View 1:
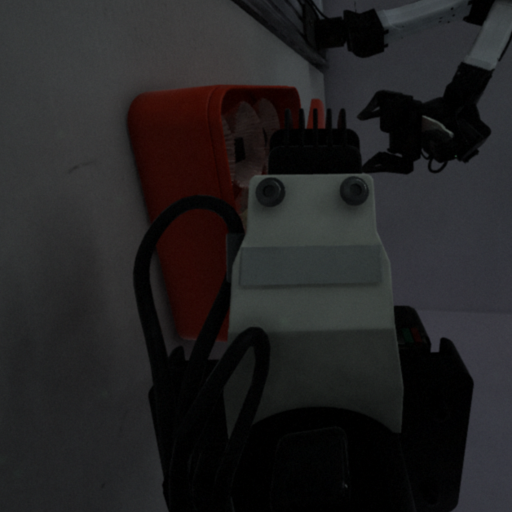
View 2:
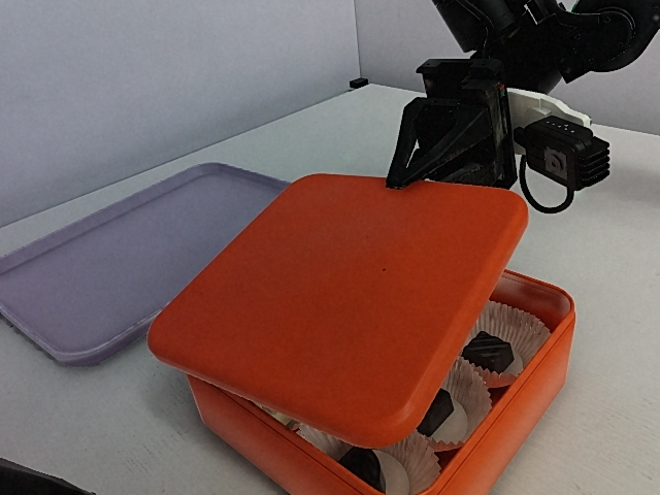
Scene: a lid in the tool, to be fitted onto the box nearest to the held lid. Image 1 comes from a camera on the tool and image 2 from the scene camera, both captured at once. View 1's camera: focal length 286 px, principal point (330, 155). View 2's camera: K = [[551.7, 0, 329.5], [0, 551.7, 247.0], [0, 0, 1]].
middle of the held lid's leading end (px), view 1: (311, 211)
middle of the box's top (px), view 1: (284, 187)
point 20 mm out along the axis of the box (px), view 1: (305, 186)
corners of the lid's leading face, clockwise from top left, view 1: (311, 95), (315, 233), (312, 387), (302, 151)
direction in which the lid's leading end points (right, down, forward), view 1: [-1.00, 0.02, -0.03]
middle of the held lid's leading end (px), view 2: (338, 277)
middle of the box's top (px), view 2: (374, 320)
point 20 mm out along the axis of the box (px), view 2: (371, 294)
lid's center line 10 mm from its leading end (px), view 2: (333, 265)
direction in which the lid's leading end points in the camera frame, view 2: [0.29, 0.76, 0.58]
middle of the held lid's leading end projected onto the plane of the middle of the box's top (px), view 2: (342, 307)
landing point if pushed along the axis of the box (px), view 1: (287, 211)
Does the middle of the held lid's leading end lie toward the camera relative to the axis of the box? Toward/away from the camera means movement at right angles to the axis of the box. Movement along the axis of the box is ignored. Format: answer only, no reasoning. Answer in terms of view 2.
no
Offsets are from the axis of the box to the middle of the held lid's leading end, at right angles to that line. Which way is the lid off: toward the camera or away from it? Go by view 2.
Away from the camera, 16 mm.
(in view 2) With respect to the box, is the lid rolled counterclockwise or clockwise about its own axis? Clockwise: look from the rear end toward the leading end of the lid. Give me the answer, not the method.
counterclockwise
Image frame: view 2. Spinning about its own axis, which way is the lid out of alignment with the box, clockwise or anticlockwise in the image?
It's out anticlockwise.
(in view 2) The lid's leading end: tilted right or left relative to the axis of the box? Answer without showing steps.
right
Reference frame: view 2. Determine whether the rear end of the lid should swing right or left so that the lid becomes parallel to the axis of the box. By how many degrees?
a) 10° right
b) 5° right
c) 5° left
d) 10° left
a
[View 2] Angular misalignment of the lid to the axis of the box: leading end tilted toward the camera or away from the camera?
away
